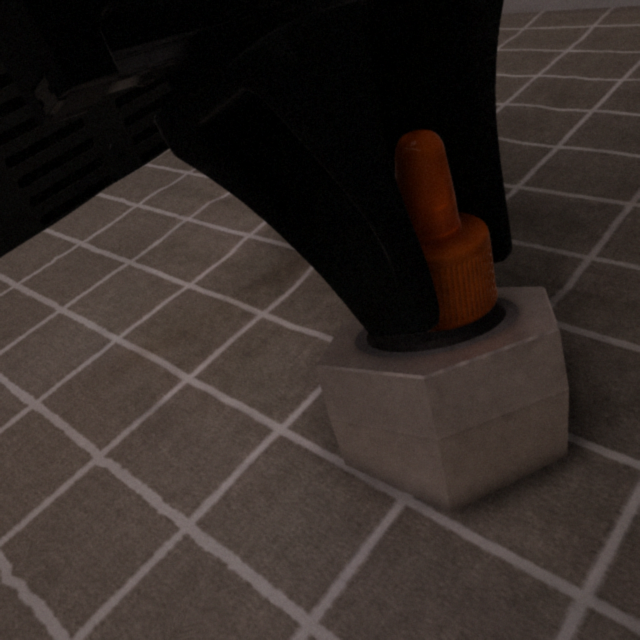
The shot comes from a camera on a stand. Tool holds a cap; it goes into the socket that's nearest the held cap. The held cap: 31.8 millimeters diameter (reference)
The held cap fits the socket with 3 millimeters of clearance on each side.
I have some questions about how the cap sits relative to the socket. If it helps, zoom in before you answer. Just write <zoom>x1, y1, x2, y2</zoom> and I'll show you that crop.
<zoom>260, 60, 640, 440</zoom>
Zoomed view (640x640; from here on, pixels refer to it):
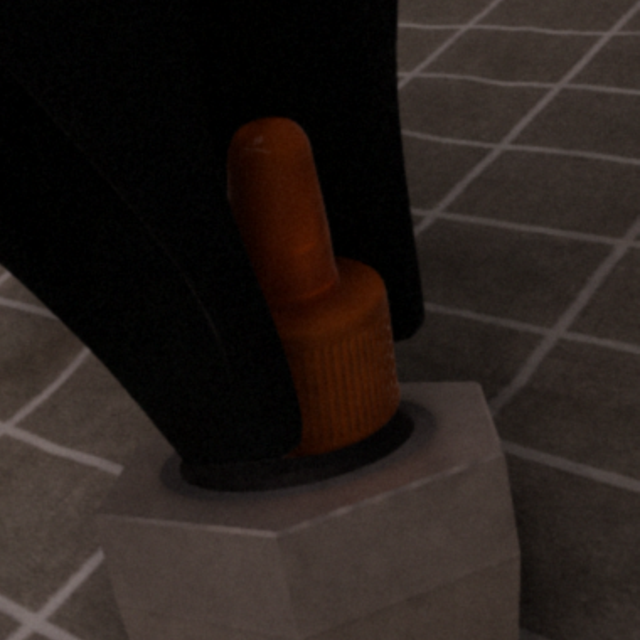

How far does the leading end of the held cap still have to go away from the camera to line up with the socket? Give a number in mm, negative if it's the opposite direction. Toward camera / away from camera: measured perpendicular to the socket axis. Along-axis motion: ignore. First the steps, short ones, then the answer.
Leading end at x=298, y=403, socket at x=293, y=444
Gap along the axis ≈ 5.6 mm
Pushed straight in, it lands at x=305, y=435
Its miss has a component of 6.1 px farther from the camera
Scale that way ≈ 1.94 px/mm
Offset = 6.1 / 1.94 = 3.1 mm
=> -3.1

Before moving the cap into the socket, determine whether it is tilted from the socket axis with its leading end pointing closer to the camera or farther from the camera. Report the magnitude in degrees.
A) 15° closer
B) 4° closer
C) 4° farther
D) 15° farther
D
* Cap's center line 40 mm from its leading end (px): x=269, y=163
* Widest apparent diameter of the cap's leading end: 201 px
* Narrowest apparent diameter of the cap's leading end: 102 px
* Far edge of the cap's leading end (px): x=289, y=357
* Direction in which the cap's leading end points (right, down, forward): [0.20, 0.83, 0.51]
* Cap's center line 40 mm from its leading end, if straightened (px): x=245, y=155
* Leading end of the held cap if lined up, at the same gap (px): x=286, y=411
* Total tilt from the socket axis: 15°
